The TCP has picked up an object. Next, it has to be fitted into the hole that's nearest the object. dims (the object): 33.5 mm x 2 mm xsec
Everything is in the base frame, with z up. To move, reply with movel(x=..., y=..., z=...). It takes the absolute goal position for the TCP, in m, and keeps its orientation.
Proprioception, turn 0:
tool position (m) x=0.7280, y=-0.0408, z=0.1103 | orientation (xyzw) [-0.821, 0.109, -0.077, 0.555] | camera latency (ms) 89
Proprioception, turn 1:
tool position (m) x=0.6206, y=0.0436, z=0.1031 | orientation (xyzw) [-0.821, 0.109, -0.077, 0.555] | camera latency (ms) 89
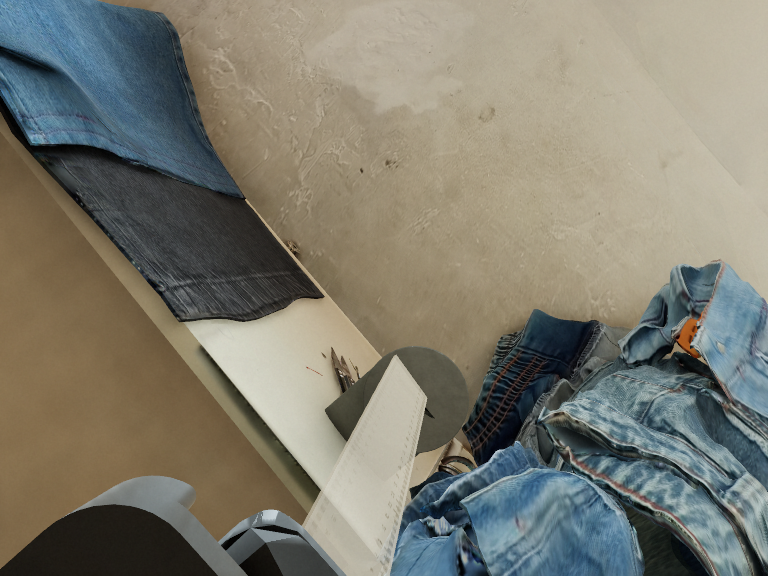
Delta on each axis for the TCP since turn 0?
x=-0.1074, y=0.0844, z=-0.0072

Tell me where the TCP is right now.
x=0.6206, y=0.0436, z=0.1031

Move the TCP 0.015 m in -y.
movel(x=0.6206, y=0.0286, z=0.1031)
